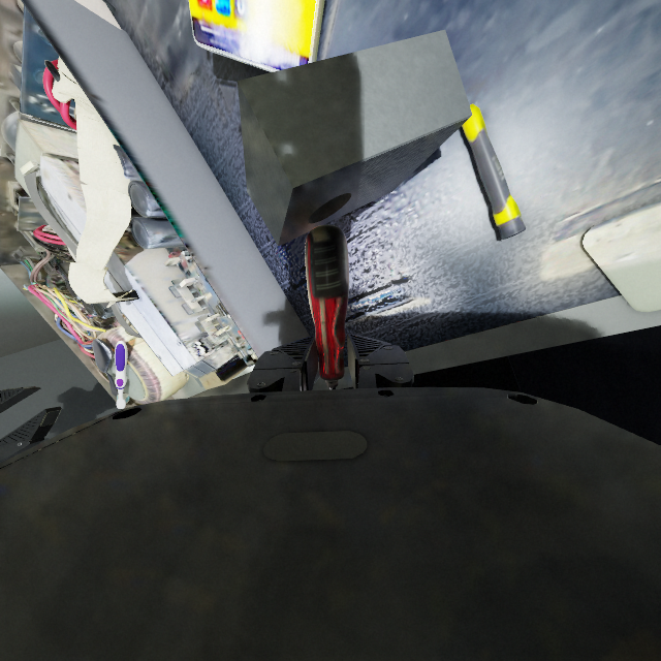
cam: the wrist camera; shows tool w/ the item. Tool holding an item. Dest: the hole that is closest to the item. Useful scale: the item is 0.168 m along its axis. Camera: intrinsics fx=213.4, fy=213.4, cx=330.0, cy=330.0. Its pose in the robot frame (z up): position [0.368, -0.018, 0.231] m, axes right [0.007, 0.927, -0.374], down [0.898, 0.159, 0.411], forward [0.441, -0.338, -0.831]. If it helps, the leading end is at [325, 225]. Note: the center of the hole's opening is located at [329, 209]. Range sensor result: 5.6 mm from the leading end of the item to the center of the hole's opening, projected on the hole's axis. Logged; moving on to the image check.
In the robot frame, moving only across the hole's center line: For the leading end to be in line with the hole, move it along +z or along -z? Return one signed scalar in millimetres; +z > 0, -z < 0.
+5.4
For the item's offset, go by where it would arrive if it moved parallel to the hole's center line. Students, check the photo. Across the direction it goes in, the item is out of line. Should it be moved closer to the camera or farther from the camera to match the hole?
Closer
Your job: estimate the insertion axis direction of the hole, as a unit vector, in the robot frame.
[-0.86, -0.51, 0.00]
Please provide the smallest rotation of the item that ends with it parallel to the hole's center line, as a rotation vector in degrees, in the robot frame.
[-6, 11, 23]
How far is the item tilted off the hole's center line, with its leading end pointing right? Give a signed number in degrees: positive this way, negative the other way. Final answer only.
+26
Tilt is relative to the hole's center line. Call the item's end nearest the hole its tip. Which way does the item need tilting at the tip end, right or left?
Left
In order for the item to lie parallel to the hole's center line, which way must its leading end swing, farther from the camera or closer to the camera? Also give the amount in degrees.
closer, 4°
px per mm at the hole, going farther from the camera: 0.4
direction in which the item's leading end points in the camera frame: [-0.05, -0.98, -0.21]
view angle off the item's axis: 76°
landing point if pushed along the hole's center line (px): [321, 218]
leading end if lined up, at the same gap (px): [333, 217]
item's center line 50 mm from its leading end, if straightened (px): [357, 288]
